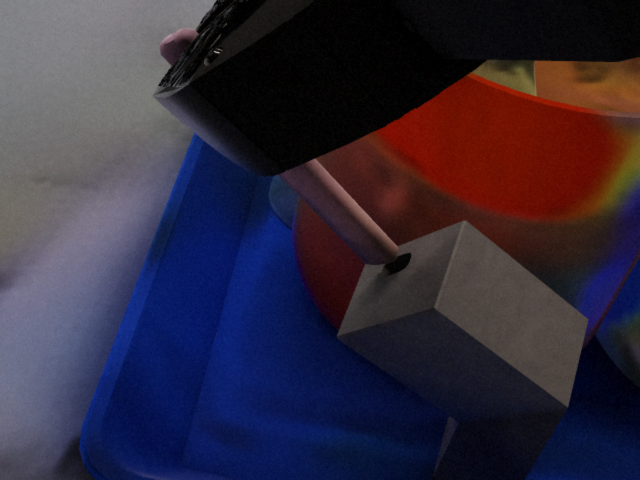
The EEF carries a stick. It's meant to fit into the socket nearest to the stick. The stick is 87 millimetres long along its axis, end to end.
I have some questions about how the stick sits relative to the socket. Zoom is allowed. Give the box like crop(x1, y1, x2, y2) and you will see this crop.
crop(250, 170, 430, 350)
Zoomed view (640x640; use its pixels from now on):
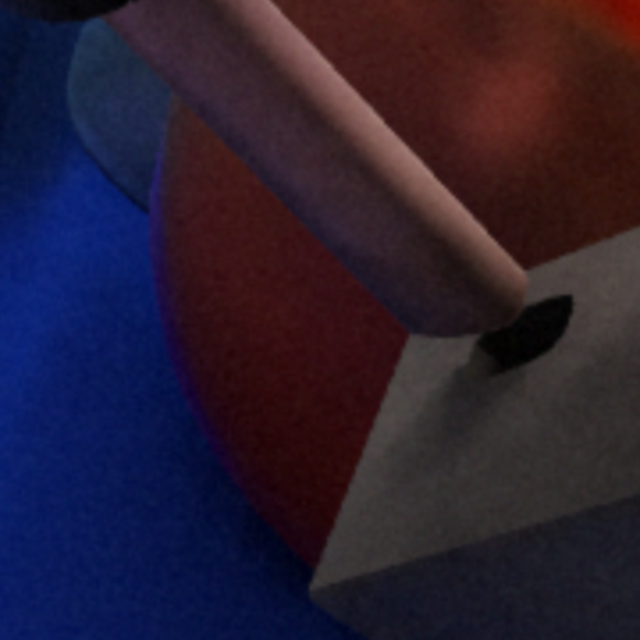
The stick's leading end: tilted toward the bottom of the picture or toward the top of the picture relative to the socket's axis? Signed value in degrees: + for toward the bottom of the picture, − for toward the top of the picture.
8
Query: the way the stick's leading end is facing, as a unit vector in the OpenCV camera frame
[0.61, 0.61, 0.50]
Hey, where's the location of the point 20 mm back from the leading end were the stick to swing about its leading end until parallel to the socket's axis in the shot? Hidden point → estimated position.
[291, 175]
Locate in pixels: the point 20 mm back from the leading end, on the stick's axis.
[328, 159]
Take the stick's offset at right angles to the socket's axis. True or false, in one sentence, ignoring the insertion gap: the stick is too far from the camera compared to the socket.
True, it is too far from the camera.
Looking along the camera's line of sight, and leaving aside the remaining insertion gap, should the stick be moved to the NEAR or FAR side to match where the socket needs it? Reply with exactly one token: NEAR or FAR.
NEAR
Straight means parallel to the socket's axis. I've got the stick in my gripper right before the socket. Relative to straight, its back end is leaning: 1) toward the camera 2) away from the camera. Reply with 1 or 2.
1
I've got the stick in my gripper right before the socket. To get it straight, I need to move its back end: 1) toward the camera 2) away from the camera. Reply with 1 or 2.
2
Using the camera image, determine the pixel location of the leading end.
[479, 316]
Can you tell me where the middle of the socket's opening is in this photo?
[518, 338]
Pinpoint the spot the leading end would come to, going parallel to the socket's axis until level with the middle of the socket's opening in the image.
[507, 337]
